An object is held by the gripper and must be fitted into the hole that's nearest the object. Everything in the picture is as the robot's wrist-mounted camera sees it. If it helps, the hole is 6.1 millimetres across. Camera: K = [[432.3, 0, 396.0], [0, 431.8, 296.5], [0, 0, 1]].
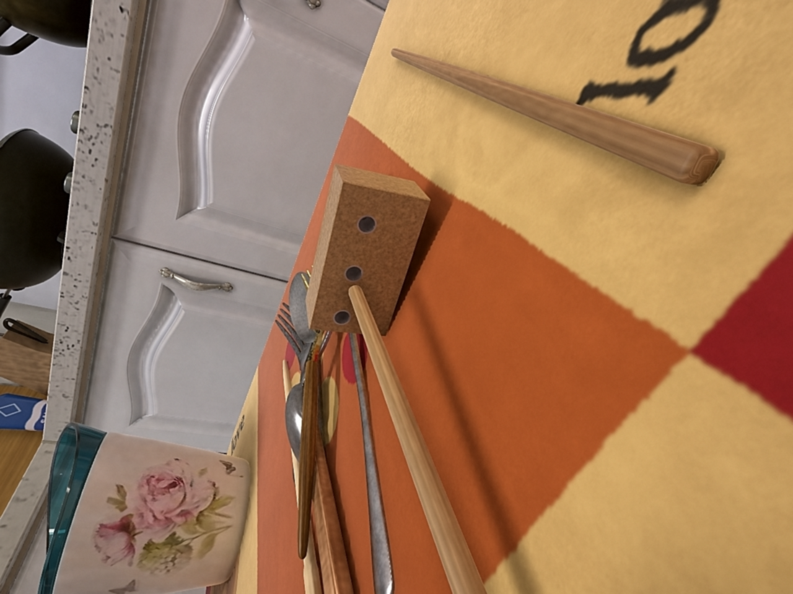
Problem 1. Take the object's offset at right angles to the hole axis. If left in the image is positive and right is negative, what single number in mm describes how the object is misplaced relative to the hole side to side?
+1.6 mm
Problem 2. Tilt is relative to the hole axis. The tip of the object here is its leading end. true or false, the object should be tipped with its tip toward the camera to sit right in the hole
false
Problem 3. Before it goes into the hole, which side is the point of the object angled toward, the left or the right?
It's angled toward the left.
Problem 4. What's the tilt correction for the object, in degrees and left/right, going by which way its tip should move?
2° right
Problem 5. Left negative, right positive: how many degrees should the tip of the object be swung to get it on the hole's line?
2°
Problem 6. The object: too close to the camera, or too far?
Too far
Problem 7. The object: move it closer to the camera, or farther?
Closer
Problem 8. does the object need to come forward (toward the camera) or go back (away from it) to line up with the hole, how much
forward, 3.5 mm
